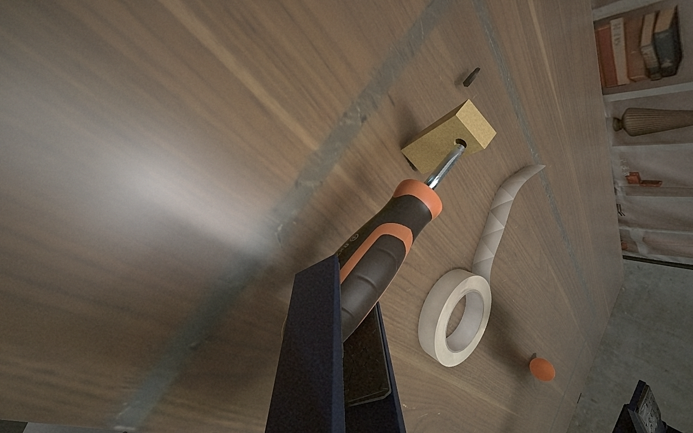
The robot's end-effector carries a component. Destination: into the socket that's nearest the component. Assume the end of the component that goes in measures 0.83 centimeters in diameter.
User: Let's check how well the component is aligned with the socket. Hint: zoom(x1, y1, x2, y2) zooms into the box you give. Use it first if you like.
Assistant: zoom(410, 110, 510, 210)
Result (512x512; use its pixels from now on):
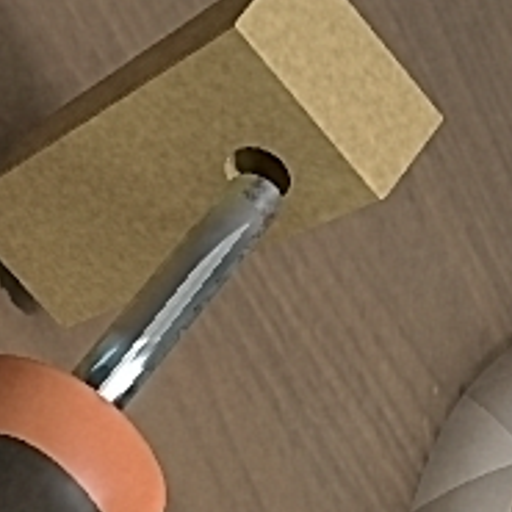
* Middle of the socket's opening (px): [257, 174]
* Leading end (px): [254, 197]
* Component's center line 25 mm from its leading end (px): [158, 315]
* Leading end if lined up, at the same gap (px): [233, 205]
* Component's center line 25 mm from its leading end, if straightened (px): [160, 316]
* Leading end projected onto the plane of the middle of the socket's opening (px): [279, 166]
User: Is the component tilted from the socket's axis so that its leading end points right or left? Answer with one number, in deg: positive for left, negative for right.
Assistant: -1
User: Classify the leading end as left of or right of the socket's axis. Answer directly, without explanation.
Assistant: Right
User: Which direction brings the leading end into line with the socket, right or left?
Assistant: Left
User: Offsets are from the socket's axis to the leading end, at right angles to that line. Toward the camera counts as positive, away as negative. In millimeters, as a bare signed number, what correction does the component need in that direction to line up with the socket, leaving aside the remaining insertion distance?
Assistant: -3.6
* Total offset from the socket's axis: 4.0 mm
